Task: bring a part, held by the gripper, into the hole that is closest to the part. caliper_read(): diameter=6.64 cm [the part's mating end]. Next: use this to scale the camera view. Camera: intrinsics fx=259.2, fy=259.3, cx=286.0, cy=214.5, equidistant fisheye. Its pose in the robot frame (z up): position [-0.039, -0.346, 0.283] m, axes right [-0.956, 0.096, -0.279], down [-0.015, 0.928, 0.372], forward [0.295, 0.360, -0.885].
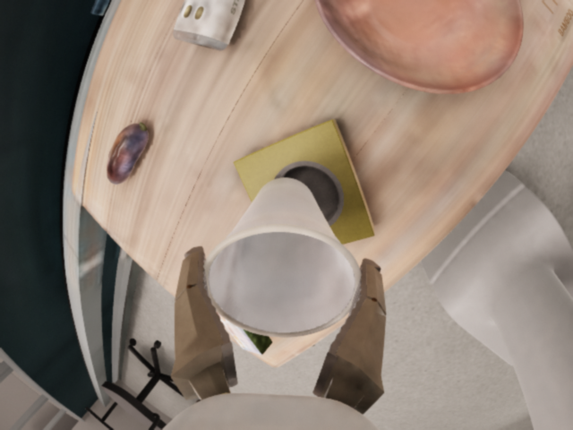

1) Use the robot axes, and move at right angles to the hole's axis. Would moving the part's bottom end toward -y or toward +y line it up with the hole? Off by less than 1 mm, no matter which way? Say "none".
-y

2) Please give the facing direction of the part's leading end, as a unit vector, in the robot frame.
[0.25, -0.15, -0.96]

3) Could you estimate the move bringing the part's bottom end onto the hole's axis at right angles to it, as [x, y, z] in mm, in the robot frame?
[-21.0, -2.9, 0.0]

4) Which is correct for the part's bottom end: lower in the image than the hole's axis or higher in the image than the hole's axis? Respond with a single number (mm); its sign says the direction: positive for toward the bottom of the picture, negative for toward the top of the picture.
+5.0

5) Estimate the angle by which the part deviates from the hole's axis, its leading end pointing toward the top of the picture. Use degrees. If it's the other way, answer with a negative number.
+7.4

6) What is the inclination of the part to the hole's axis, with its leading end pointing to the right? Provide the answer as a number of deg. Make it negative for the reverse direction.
-15.3

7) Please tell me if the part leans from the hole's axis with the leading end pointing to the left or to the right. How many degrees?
15.3° left

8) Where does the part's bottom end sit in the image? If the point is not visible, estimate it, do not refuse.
x=285, y=203

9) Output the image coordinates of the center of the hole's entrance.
x=306, y=198

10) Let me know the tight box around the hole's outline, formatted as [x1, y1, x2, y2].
[275, 166, 338, 228]

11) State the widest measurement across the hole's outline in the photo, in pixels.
65

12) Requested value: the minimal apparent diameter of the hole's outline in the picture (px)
60

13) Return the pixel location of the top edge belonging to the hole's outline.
x=307, y=166

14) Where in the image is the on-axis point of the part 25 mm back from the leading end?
x=284, y=215

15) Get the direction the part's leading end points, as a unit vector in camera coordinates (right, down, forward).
[0.01, -0.50, 0.86]

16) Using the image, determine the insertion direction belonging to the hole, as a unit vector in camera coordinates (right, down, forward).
[0.28, -0.37, 0.89]

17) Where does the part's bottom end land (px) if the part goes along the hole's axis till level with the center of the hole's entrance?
x=287, y=200
